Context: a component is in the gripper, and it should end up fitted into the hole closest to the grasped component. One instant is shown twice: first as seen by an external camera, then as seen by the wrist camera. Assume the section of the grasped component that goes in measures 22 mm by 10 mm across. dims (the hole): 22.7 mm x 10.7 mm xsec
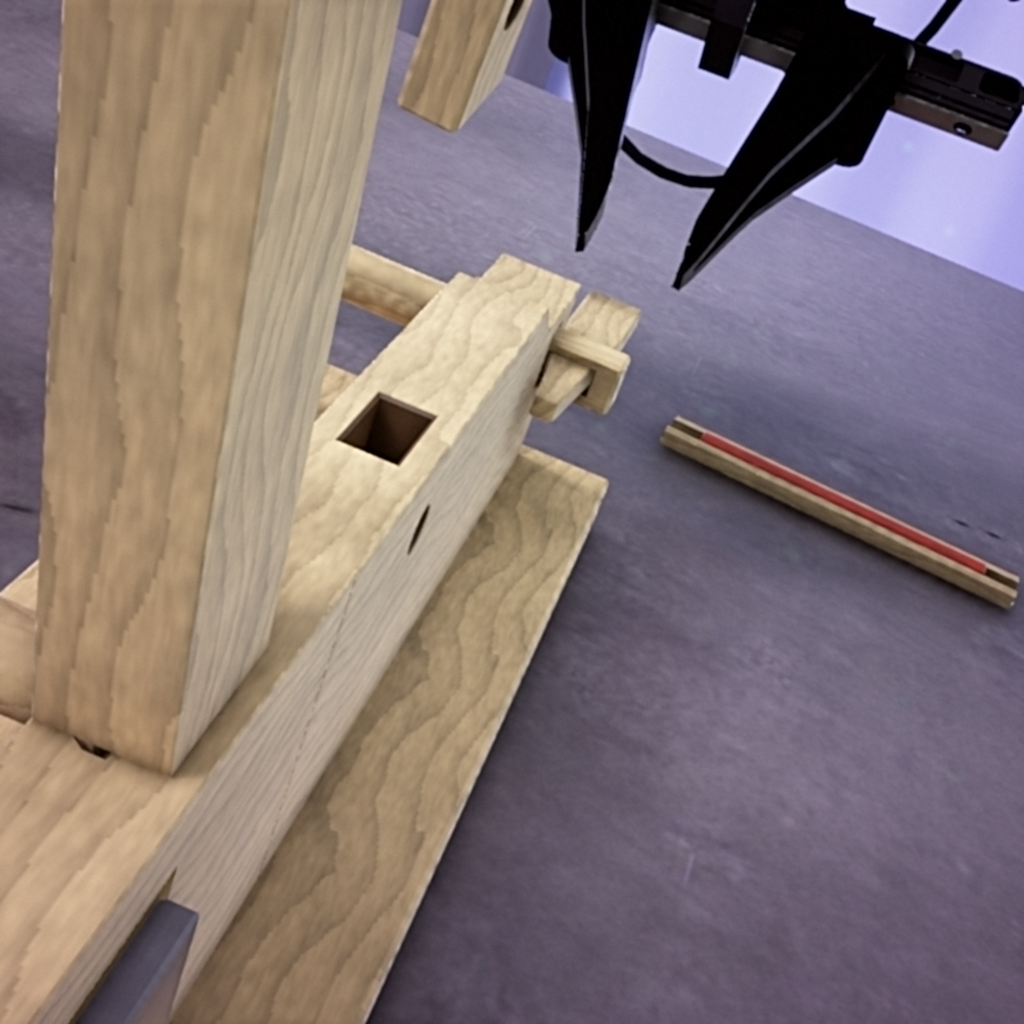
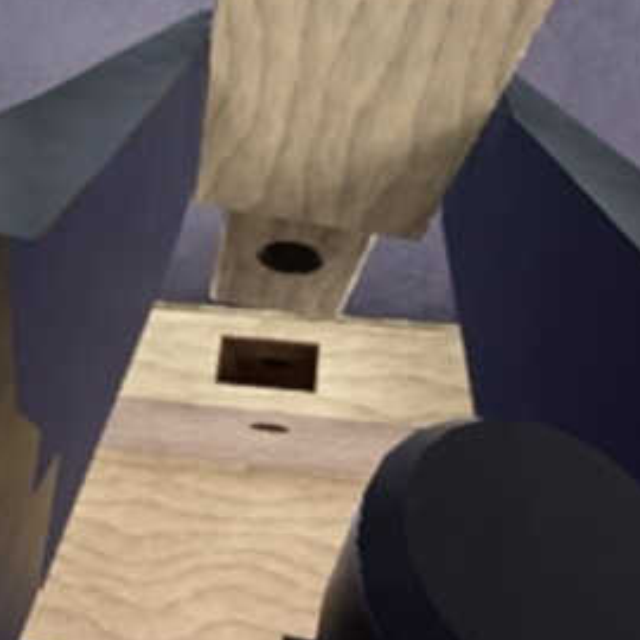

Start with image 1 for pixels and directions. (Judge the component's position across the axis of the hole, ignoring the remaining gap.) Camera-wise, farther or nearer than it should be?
Nearer
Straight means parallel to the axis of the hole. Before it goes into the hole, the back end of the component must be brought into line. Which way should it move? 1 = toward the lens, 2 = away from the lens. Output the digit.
2
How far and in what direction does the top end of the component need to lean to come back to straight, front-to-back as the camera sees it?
13.3° away from the camera
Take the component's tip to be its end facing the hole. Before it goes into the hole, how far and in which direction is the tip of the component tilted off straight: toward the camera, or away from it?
13.3° away from the camera
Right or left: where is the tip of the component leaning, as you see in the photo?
left
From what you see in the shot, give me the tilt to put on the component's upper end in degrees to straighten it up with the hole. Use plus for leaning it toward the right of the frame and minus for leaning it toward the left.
-2.8°
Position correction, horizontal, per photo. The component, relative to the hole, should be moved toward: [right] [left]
Right
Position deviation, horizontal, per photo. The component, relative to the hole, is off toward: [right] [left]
Left
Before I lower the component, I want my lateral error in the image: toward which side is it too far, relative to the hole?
The left.
